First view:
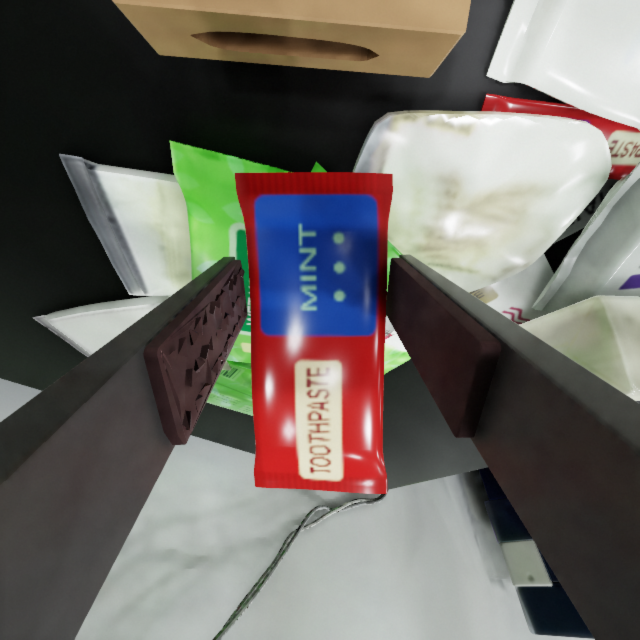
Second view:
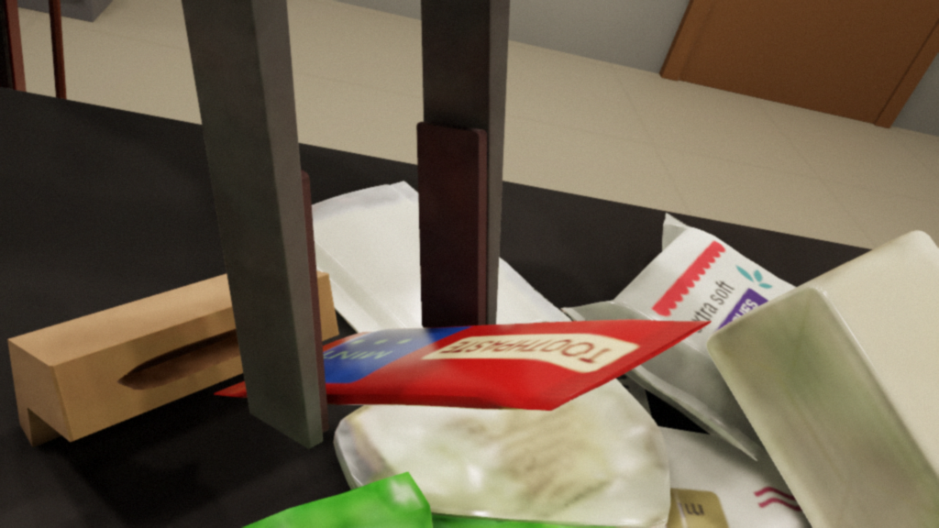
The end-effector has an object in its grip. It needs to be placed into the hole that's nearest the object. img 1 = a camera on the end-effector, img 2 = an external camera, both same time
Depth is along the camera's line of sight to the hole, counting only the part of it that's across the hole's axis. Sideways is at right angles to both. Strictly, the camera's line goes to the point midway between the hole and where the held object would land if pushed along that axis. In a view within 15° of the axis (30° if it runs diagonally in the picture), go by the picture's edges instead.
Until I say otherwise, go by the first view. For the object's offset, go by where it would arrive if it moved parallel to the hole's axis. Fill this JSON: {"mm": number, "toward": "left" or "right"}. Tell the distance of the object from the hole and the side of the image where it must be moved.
{"mm": 9.0, "toward": "left"}

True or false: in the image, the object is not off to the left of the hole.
True

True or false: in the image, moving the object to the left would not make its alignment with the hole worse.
True

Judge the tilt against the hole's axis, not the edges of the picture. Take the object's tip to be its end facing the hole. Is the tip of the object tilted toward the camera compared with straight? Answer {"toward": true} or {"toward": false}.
{"toward": false}

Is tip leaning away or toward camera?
away

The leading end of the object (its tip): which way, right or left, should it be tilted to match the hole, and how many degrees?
Right, 4°

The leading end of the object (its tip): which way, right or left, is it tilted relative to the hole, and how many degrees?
Left, 4°

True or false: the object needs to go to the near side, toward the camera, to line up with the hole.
False

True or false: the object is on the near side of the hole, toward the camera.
True

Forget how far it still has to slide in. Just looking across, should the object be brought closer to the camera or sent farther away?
farther away
